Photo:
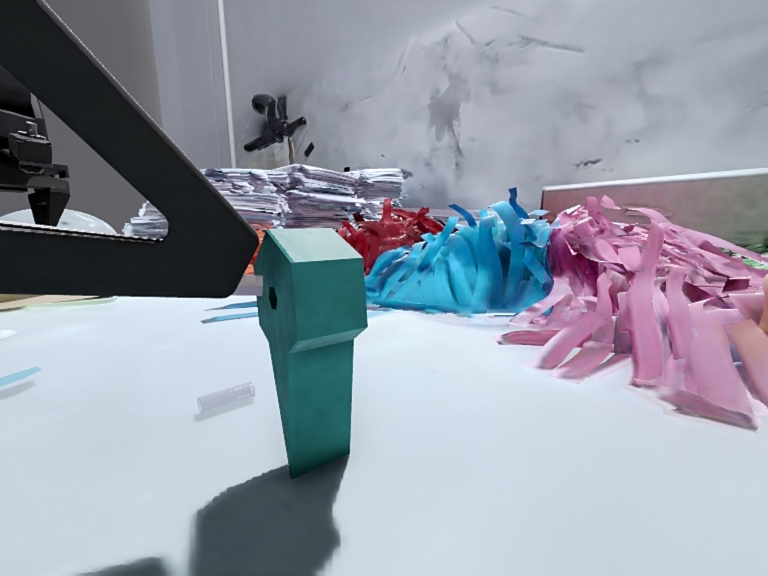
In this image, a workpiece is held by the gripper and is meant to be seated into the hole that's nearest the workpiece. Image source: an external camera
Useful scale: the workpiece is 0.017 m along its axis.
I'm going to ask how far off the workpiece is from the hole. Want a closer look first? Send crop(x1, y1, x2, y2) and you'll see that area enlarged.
crop(210, 240, 310, 340)
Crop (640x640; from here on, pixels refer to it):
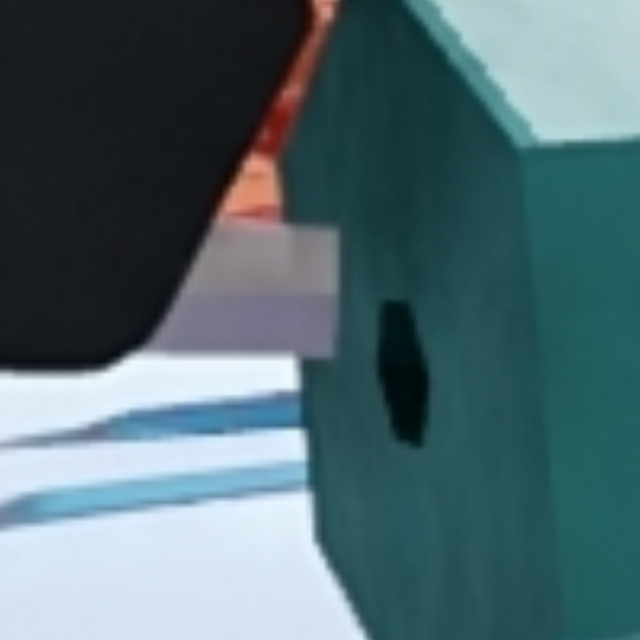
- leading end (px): (333, 291)
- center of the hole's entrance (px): (402, 373)
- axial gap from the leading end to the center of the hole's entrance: 2.3 mm
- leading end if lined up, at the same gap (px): (336, 381)
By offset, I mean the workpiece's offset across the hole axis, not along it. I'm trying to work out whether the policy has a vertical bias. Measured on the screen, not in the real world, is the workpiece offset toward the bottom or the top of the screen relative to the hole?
Top
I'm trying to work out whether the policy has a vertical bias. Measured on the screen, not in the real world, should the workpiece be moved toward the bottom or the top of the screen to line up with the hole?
Bottom
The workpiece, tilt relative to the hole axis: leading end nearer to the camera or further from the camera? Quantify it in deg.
nearer, 12°
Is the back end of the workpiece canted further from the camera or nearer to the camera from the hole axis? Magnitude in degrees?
further, 12°
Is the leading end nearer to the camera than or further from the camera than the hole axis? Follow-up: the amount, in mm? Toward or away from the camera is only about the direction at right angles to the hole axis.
nearer, 1.0 mm
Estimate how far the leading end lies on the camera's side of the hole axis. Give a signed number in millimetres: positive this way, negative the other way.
1.0
